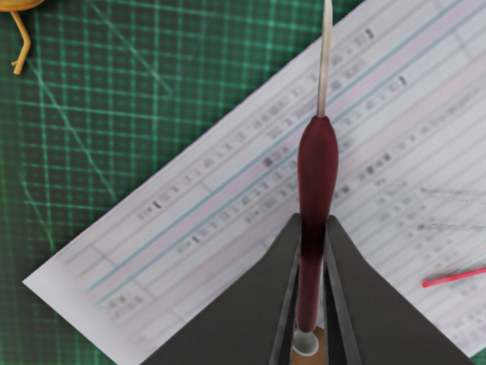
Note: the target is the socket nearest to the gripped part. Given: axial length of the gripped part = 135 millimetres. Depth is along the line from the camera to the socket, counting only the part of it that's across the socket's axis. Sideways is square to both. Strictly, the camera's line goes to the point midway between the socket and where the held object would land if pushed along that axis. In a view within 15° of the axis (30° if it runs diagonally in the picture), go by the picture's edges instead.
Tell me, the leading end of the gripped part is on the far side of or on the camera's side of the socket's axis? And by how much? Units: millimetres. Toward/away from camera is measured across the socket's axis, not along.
4 mm to the far side

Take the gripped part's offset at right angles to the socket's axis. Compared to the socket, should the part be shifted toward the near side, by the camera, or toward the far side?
Toward the near side, 4 mm.

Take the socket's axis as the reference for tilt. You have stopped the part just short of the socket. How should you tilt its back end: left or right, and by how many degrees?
Right, 16°

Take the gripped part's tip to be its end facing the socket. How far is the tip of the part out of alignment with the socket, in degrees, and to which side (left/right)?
16 degrees, right
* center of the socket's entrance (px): (304, 341)
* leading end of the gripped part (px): (305, 328)
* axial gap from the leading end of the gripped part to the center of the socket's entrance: 1 mm
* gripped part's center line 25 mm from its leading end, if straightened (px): (330, 294)
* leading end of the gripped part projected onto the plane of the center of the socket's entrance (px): (305, 329)
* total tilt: 19°
